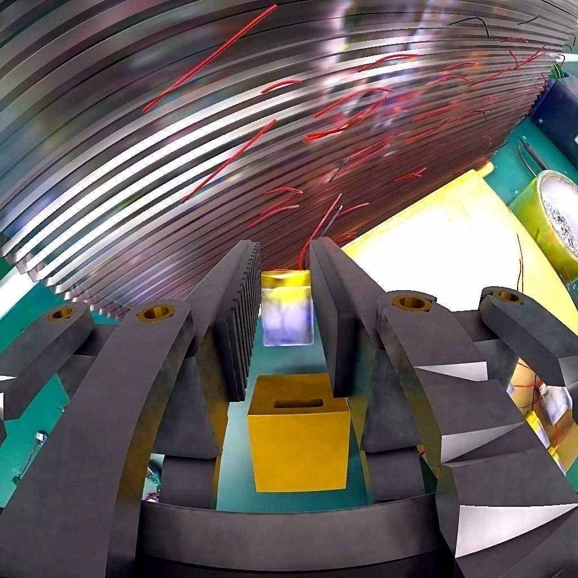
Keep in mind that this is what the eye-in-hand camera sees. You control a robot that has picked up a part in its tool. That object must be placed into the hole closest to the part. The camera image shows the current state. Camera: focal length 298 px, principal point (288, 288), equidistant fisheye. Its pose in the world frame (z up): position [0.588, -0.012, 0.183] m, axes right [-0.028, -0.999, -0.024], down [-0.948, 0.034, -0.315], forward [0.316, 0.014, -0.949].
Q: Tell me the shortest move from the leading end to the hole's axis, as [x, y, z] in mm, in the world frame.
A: [0.8, -3.1, -1.6]
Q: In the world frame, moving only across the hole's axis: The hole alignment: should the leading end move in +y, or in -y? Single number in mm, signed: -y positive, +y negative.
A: 3
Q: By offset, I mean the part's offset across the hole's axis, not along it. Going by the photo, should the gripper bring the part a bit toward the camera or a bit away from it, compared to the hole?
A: A bit away from the camera, 2 mm.
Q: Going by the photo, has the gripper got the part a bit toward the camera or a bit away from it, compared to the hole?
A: A bit toward the camera, 2 mm.
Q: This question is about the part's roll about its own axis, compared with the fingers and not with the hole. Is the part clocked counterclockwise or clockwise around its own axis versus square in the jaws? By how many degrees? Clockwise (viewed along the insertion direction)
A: clockwise, 2 degrees
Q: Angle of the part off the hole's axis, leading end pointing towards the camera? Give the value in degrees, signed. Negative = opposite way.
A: 0
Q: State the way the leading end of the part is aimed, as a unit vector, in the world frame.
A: [-0.91, 0.00, -0.42]
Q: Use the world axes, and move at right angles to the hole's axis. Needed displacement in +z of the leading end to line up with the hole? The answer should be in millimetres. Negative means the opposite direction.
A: -2
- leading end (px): (288, 344)
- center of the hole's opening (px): (298, 403)
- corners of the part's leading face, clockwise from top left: (264, 342), (313, 341), (313, 345), (262, 347)
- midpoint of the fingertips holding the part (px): (285, 267)
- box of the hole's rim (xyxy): [272, 398, 323, 408]
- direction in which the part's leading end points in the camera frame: [0.04, 0.99, 0.11]
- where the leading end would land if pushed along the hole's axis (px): (291, 406)
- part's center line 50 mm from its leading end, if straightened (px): (283, 216)
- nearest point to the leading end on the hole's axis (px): (296, 342)
